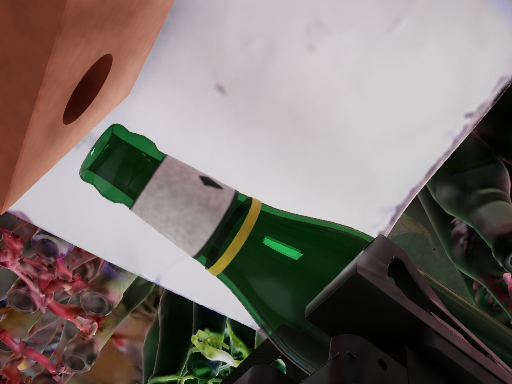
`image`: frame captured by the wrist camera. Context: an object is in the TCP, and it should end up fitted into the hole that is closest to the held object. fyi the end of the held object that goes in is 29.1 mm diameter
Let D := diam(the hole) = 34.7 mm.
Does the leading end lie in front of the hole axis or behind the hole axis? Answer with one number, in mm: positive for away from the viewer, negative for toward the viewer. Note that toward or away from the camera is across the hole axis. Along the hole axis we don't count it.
-11.2

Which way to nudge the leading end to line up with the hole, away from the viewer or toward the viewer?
away

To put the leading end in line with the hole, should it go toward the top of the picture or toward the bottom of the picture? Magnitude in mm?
18.3 mm up
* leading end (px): x=97, y=149
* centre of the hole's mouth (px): x=88, y=89
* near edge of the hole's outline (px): x=79, y=81
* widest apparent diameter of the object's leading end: 67 px
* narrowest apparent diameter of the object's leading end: 11 px
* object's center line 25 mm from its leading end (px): x=152, y=183
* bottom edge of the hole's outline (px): x=64, y=124
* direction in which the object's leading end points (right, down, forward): [-0.82, -0.54, -0.18]
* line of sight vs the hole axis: 76°
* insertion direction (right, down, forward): [-0.82, -0.54, -0.18]

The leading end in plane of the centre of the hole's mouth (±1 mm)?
no
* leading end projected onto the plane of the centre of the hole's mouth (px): x=56, y=123
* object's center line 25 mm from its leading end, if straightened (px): x=152, y=183
